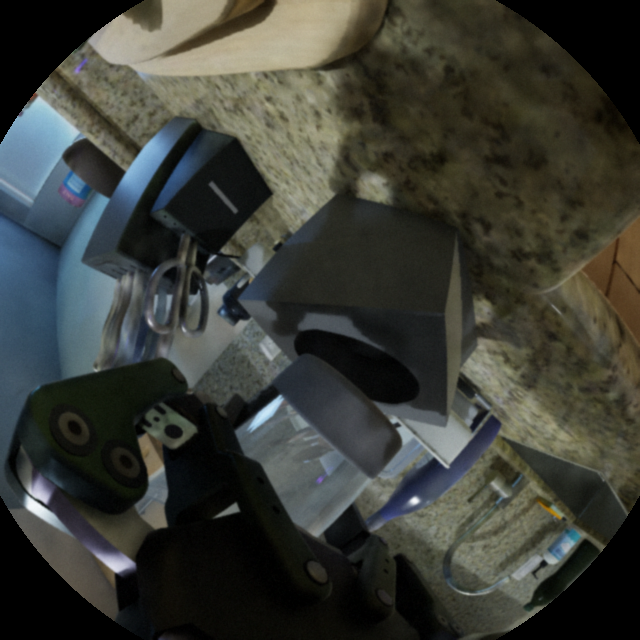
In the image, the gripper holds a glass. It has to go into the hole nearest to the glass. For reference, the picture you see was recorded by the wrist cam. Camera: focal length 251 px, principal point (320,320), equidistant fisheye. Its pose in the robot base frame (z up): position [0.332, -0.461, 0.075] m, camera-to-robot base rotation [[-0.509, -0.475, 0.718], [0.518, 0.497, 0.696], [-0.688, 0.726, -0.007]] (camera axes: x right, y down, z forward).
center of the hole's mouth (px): (353,373)
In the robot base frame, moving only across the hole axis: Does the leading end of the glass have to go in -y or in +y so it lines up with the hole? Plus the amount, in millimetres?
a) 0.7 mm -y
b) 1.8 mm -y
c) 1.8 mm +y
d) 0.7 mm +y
c
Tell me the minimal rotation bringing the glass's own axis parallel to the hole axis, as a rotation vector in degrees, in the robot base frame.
[-1, -20, -5]
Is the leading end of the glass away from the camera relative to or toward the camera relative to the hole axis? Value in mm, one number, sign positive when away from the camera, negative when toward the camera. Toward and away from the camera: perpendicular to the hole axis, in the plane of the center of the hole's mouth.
-5.5
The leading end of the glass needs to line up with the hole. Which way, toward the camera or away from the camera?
away
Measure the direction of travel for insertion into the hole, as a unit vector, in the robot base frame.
[0.48, 0.18, -0.86]
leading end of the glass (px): (353,399)
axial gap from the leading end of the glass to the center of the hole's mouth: 16.6 mm
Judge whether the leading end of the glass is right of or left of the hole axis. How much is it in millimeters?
5.8 mm right
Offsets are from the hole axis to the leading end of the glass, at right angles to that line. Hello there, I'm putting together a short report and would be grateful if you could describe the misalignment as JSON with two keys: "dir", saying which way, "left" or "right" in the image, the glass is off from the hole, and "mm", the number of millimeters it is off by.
{"dir": "right", "mm": 5.8}
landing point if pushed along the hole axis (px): (364,373)
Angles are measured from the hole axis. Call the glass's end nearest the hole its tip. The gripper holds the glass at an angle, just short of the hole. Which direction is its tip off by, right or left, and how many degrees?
Right, 19 degrees
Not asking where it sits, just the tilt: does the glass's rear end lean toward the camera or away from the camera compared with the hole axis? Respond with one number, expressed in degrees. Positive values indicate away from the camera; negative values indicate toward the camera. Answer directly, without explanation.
7
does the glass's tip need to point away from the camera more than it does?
yes
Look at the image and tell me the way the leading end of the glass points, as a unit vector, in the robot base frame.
[0.15, 0.23, -0.96]
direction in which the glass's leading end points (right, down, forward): [0.71, -0.65, 0.27]
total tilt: 20°
